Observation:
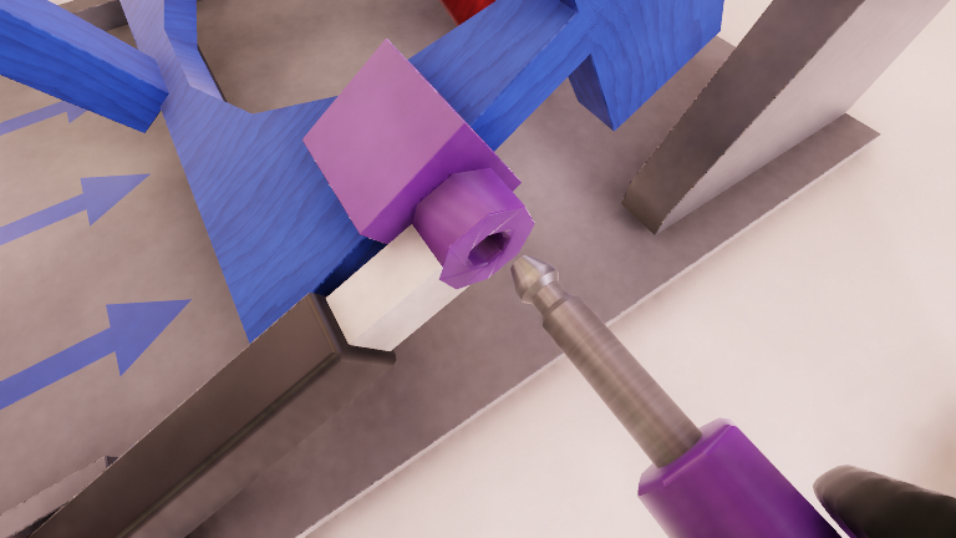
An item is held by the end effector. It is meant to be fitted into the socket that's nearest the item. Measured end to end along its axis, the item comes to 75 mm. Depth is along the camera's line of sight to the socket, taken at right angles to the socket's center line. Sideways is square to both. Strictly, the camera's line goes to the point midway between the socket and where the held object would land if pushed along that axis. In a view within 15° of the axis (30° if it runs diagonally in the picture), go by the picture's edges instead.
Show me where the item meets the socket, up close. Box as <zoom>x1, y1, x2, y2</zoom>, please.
<zoom>390, 150, 680, 440</zoom>
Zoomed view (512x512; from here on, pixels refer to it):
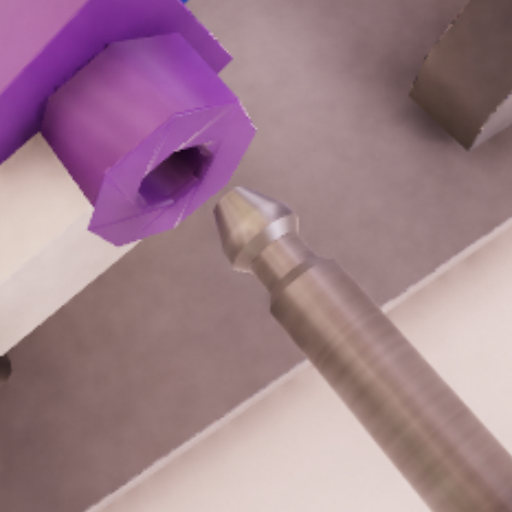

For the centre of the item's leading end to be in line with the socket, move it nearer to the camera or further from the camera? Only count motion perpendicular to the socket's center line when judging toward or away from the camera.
Further

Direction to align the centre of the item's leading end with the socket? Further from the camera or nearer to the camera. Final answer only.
Further

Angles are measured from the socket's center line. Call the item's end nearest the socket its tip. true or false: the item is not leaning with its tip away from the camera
false

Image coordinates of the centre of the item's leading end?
(228, 198)

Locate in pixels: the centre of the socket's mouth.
(173, 178)

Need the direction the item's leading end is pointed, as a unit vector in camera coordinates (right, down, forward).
[-0.56, -0.71, 0.43]

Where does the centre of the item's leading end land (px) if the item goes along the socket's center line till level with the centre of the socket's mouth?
(181, 143)
